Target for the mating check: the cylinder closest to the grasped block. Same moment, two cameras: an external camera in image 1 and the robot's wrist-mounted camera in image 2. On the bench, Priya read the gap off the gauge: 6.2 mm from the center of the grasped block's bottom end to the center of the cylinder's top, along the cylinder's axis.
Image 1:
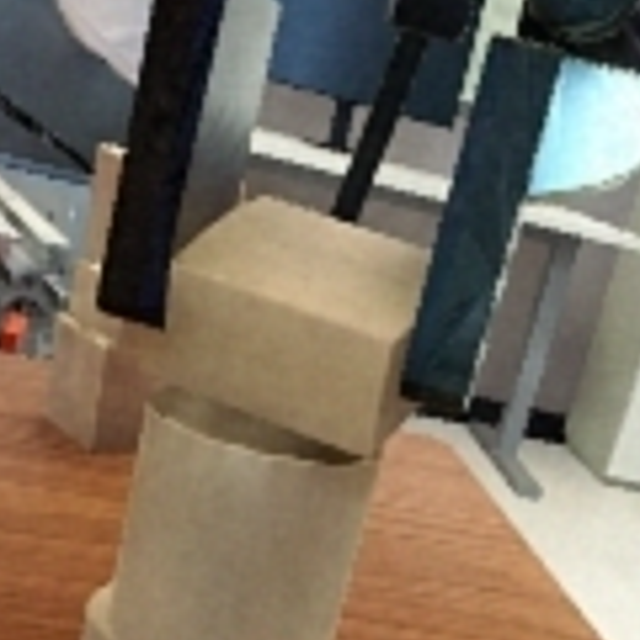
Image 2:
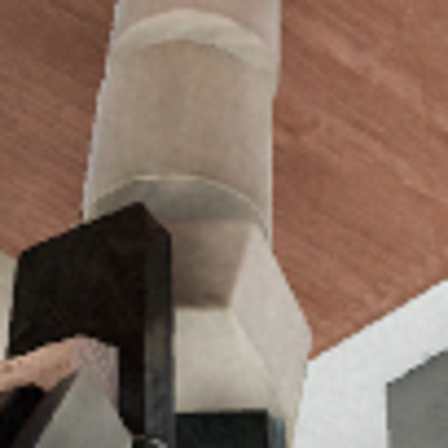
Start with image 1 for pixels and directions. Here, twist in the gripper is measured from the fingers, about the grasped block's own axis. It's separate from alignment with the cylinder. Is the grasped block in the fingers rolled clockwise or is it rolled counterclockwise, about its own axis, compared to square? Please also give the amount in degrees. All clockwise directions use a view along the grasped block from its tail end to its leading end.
10 deg clockwise

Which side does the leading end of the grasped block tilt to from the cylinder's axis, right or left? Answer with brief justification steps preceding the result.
Leading end at [302, 372]
10 mm back along its center line: [316, 295]
If it were straight, that would be at [321, 291]
The difference has a component of 4.2 px left
At about 8.63 px/mm, that's 4.2 / 8.63 = 0.5 mm
Its tail end leans asin(0.5 / 10) = 3° that way, so its leading end points right
So: Right

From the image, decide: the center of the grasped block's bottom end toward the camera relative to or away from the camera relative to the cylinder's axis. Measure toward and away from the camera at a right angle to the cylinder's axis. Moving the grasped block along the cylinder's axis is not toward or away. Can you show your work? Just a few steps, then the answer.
Image 1: leading end at [302, 372], cylinder at [269, 419]
Image 2: leading end at [194, 279], cylinder at [174, 243]
Let g be the gap along the axis, d the offset away from image 1's camera, and s the offset to the right in image 1
s ≈ 2.6 mm
In image 1 it looks 6.5 mm out along the axis: 0.97 g + 0.26 d = 6.5
In image 2 it looks 3.3 mm across the axis (right is positive): 0.72 d + 0.69 s = 3.3
Solving: g = 6.1 mm, d = 2.1 mm
So: Away

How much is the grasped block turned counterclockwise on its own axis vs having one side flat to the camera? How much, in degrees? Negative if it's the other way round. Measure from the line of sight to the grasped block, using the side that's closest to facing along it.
-21

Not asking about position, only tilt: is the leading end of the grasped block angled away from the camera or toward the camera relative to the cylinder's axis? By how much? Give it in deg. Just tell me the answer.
14 deg away

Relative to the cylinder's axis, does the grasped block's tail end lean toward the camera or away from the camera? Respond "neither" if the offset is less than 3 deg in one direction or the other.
Toward
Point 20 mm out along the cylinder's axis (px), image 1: [305, 255]
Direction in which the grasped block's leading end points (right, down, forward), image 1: [-0.21, 0.80, 0.56]
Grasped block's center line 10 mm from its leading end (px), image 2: [176, 338]
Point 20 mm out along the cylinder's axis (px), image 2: [166, 354]
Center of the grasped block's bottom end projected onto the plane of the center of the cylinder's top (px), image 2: [196, 247]
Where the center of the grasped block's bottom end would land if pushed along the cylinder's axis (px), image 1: [292, 420]
